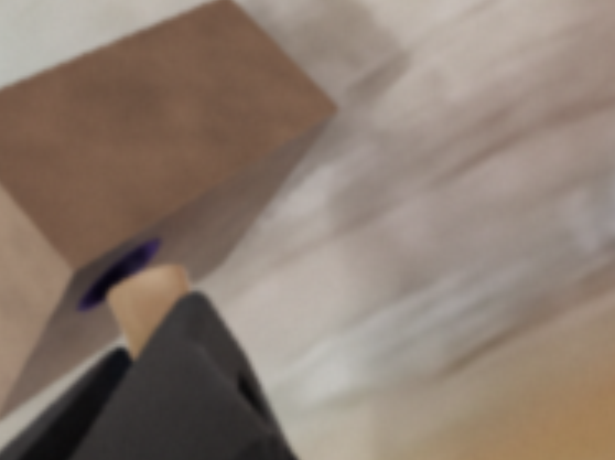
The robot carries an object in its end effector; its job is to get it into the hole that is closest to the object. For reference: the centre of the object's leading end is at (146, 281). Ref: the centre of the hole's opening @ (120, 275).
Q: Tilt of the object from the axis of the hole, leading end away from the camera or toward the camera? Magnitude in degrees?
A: away, 3.6 degrees
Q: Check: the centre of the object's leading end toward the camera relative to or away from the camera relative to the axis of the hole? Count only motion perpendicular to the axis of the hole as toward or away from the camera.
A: toward
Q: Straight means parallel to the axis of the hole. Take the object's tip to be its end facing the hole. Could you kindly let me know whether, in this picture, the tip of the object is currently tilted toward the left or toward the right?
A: The tip is tilted toward the right.
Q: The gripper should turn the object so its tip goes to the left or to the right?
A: So the tip goes to the left.
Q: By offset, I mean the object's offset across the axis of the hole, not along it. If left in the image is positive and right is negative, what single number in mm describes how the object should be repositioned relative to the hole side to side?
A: +2.3 mm
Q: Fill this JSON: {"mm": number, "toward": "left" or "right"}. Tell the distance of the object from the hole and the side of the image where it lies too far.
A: {"mm": 2.3, "toward": "right"}
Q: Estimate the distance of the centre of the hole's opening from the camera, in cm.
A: 14.8 cm
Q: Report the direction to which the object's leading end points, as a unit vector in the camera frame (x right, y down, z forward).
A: [-0.36, -0.88, 0.32]
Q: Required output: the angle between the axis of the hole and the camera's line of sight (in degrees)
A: 77.6 degrees
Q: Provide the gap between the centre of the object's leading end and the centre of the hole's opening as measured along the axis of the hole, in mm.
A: 4.9 mm
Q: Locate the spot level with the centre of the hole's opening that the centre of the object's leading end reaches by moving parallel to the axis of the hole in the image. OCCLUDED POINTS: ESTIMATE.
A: (124, 257)
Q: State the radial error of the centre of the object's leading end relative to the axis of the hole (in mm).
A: 7.8 mm
